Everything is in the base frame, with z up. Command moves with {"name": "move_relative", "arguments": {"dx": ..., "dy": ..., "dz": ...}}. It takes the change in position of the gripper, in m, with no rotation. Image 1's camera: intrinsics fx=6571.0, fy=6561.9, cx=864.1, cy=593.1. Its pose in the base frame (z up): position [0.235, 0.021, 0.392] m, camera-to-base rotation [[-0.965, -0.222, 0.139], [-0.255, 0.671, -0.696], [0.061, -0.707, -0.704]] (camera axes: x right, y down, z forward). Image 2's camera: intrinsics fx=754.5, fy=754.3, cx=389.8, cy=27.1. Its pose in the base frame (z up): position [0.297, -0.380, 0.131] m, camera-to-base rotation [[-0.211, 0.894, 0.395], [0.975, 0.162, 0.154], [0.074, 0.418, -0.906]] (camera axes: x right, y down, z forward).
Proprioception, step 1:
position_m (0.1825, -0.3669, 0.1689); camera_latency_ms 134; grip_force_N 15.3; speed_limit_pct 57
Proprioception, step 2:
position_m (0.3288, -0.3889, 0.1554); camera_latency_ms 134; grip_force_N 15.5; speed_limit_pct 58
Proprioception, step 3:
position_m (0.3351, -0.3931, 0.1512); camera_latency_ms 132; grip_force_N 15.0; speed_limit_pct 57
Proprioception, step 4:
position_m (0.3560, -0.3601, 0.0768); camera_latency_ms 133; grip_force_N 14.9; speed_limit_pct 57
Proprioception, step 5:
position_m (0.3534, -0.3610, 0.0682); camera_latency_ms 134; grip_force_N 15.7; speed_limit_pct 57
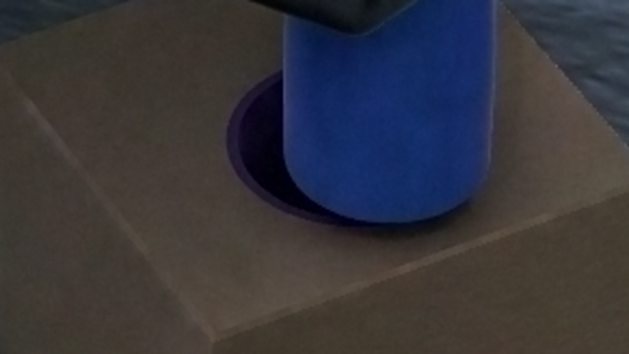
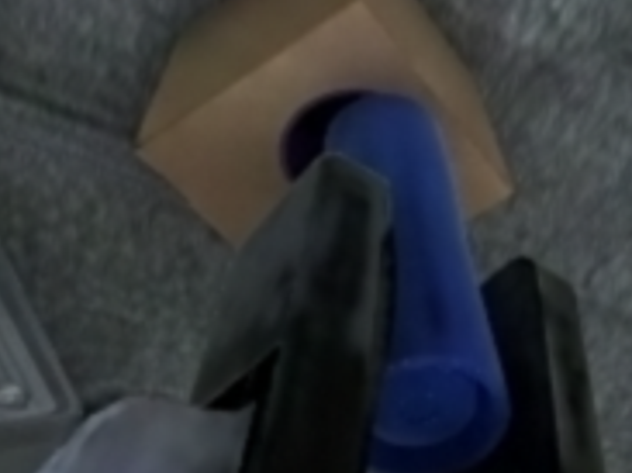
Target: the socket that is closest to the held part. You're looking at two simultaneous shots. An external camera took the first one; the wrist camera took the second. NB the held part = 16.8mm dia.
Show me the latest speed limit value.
57%

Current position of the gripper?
(0.3534, -0.3610, 0.0682)

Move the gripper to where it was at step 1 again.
{"name": "move_relative", "arguments": {"dx": -0.1709, "dy": -0.0059, "dz": 0.1007}}

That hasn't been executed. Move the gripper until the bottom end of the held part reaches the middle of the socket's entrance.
{"name": "move_relative", "arguments": {"dx": 0.0037, "dy": -0.0036, "dz": -0.0025}}
